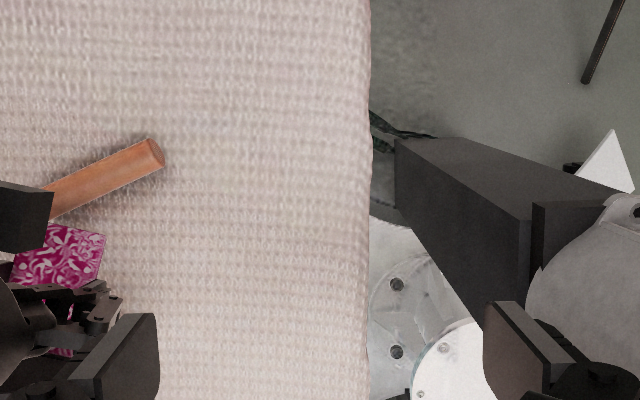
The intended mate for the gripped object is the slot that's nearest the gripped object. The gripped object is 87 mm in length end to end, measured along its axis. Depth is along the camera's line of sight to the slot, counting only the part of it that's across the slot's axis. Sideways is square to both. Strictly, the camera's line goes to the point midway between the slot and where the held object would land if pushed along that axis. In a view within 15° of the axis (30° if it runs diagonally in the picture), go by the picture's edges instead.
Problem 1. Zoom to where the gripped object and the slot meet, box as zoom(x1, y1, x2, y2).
zoom(0, 210, 190, 400)
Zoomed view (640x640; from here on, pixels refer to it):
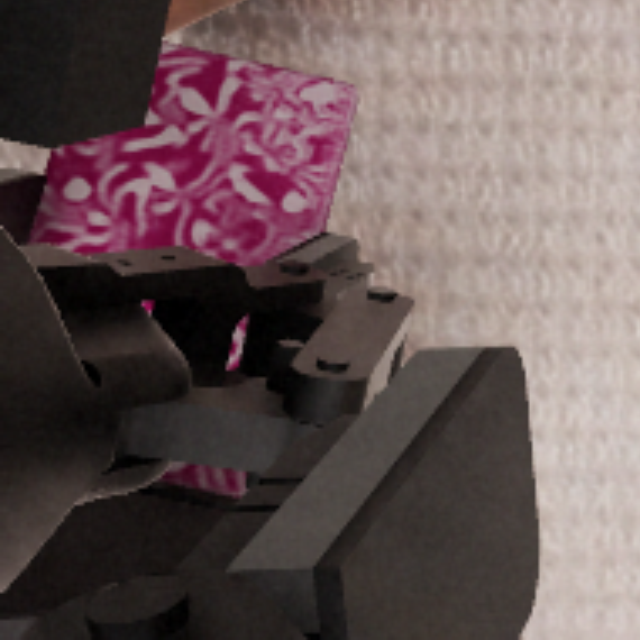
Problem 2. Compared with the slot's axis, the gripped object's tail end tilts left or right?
Right
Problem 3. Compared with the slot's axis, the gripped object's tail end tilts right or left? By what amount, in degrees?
6° right
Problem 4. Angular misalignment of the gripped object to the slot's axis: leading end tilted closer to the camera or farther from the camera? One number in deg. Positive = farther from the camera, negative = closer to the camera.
-20
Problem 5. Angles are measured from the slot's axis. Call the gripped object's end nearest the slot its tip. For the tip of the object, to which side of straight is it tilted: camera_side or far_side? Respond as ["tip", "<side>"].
["tip", "camera_side"]
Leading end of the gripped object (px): (114, 475)
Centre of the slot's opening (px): (112, 482)
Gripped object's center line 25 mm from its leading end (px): (147, 350)
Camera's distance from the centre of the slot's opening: 43.7 cm
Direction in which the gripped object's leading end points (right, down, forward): [-0.19, 0.97, -0.16]
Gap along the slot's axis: 2.0 mm
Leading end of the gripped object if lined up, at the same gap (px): (113, 473)
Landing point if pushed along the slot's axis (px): (112, 484)
